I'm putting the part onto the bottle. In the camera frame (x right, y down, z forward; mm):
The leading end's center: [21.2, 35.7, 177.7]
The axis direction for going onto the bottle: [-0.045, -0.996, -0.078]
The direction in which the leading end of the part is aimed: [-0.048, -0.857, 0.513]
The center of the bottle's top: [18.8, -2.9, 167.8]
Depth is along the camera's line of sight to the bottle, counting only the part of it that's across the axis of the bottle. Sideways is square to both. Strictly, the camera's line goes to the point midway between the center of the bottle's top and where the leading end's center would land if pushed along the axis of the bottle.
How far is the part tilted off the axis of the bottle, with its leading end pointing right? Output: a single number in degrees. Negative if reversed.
-4.2
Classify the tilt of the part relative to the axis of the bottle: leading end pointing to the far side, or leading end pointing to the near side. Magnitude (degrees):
far side, 35.1°
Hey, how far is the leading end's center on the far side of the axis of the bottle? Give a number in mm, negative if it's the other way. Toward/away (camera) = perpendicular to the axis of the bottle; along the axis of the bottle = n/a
+6.9
